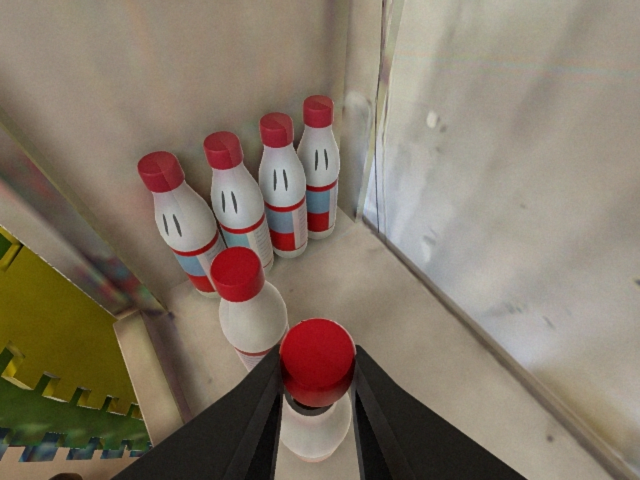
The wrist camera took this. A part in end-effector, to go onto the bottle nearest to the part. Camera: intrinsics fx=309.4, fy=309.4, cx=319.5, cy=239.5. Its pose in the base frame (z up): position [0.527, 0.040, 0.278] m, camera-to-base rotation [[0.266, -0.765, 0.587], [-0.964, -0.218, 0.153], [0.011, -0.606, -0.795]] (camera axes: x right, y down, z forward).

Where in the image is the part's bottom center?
(317, 367)
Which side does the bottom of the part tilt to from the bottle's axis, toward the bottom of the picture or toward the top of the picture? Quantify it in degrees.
Down, 6.1°
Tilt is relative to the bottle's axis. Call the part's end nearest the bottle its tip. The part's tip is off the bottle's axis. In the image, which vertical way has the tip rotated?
Down
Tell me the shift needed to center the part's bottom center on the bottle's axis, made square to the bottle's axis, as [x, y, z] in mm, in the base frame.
[-2.9, 1.6, 0.0]
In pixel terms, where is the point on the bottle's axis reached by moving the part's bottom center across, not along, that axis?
(310, 375)
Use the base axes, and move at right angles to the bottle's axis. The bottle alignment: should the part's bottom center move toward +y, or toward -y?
+y
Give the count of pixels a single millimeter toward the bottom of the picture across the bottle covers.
2.8
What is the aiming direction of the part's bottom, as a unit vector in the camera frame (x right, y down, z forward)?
[-0.01, 0.69, 0.73]
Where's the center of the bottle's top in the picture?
(311, 384)
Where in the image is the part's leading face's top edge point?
(317, 334)
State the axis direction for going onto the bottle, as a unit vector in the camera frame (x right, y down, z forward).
[-0.01, 0.61, 0.80]
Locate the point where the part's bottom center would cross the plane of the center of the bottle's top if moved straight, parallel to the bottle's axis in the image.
(317, 377)
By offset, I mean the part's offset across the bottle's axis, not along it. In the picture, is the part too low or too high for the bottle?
It's too high in the picture.
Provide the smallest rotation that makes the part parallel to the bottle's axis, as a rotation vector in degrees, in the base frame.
[2, -6, 0]
